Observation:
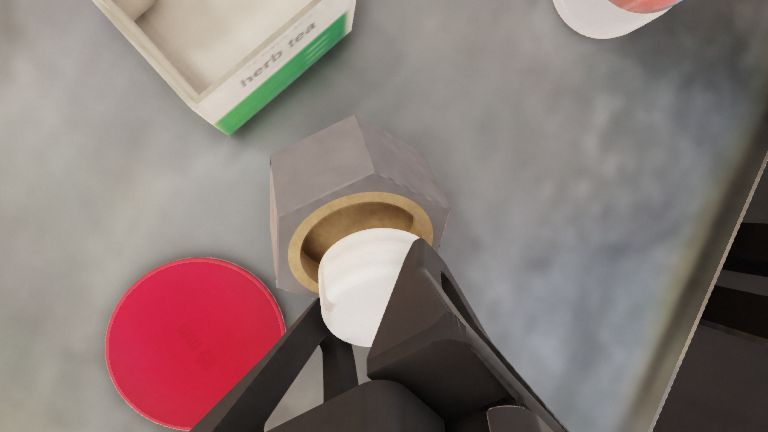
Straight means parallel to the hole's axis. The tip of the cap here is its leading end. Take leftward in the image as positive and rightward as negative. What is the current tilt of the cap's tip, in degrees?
-8°

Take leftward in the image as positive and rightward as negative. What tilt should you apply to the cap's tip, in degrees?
8°

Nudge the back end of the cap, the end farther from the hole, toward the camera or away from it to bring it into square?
Away from it

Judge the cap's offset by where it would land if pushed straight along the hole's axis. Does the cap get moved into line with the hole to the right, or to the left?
left
